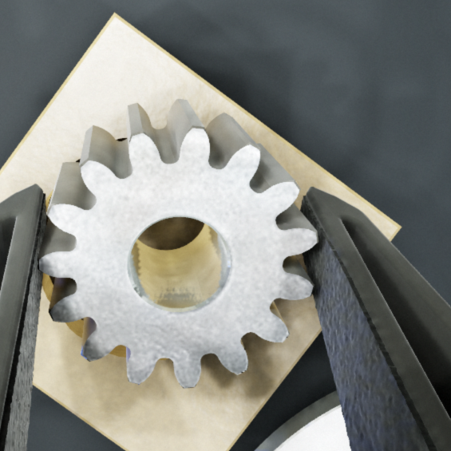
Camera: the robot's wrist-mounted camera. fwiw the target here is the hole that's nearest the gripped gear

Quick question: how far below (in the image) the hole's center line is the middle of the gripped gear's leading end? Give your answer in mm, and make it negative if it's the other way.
-8.1
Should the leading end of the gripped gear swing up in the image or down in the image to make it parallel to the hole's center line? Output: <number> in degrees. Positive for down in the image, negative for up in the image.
10
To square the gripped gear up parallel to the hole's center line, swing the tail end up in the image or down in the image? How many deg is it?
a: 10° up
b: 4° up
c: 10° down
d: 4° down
a
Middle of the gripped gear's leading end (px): [166, 211]
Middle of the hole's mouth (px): [149, 249]
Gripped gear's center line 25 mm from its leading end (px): [178, 264]
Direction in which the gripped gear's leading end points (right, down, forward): [-0.03, -0.25, 0.97]
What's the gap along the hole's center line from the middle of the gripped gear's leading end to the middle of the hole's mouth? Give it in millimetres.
Unclear from nearly end-on: probably 0 to 8 mm. A side view would settle it.
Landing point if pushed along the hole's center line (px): [165, 207]
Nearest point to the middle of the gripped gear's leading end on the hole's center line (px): [150, 255]
